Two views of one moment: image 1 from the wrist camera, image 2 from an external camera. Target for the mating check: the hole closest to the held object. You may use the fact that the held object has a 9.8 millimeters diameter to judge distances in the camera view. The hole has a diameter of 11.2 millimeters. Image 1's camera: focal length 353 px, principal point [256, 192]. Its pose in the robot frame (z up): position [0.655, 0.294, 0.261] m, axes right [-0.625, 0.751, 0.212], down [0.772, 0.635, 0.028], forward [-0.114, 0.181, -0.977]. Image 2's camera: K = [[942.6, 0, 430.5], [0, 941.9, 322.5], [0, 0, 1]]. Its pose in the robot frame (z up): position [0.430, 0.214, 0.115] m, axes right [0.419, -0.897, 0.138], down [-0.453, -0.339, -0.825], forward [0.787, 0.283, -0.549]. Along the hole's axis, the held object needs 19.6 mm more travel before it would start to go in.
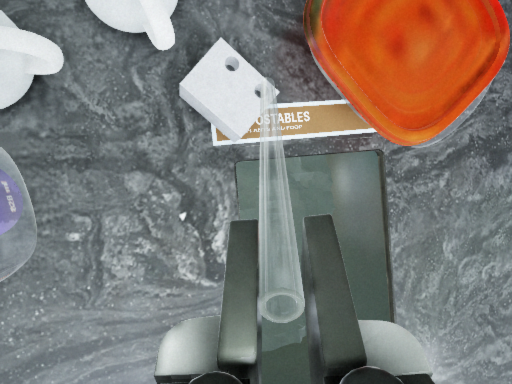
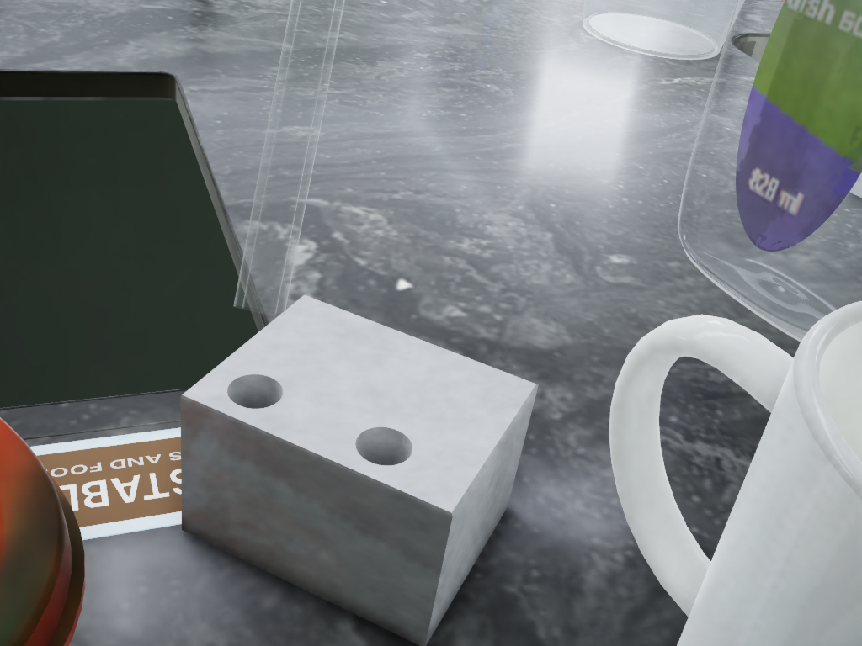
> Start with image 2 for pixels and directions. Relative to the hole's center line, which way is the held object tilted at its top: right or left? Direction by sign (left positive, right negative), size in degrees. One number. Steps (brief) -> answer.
Leading end at [259, 310]
50 mm back along its center line: [308, 54]
If it were straight, that would be at [270, 58]
The difference has a component of 39.6 px right
At about 5.7 px/mm, that's 39.6 / 5.7 = 6.9 mm
Its top leans asin(6.9 / 50) = 8° that way, so its leading end points left
Final answer: -8
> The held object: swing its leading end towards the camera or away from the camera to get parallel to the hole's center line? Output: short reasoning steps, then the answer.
If it were straight, the held object would be seen about 56° from end-on
It's seen about 86° from end-on
Its top leans 86 - 56 = 30° away from the camera, so its leading end points towards the camera
Final answer: away
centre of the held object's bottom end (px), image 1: [267, 84]
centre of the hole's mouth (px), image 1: [261, 90]
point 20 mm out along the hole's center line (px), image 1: [267, 83]
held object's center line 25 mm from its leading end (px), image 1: [268, 92]
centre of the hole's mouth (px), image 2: [255, 391]
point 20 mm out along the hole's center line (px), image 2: [259, 309]
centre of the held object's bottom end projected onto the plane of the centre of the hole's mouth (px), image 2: [255, 390]
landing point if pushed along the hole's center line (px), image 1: [261, 91]
